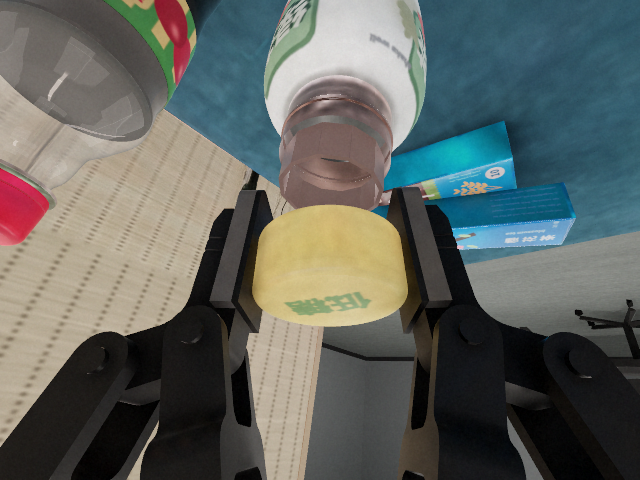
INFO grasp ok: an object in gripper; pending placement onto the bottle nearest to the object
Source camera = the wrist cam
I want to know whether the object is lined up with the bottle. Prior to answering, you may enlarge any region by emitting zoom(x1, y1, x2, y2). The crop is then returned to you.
zoom(180, 60, 420, 300)
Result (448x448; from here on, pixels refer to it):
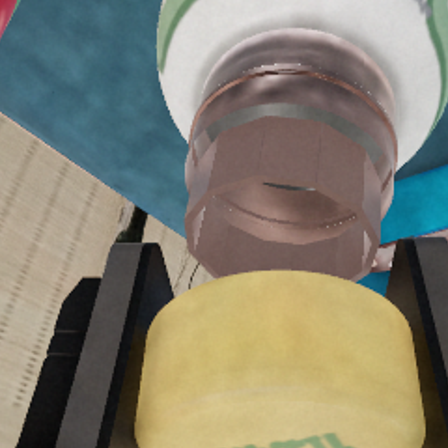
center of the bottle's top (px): (279, 247)
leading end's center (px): (278, 353)
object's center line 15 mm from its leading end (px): (279, 443)
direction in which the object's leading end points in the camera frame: [0.01, -0.83, 0.55]
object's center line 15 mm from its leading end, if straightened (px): (267, 446)
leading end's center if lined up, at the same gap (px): (264, 357)
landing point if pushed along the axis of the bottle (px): (292, 241)
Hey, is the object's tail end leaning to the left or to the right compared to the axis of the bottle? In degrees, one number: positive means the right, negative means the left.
6.1
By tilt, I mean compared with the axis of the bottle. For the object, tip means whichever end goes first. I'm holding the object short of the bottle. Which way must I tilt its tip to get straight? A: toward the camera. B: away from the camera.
A
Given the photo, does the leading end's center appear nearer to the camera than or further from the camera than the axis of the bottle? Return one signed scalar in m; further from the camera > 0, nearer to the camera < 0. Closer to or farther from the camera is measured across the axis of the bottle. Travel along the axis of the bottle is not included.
-0.0020
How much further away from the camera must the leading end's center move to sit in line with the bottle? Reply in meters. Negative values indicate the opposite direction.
0.0020
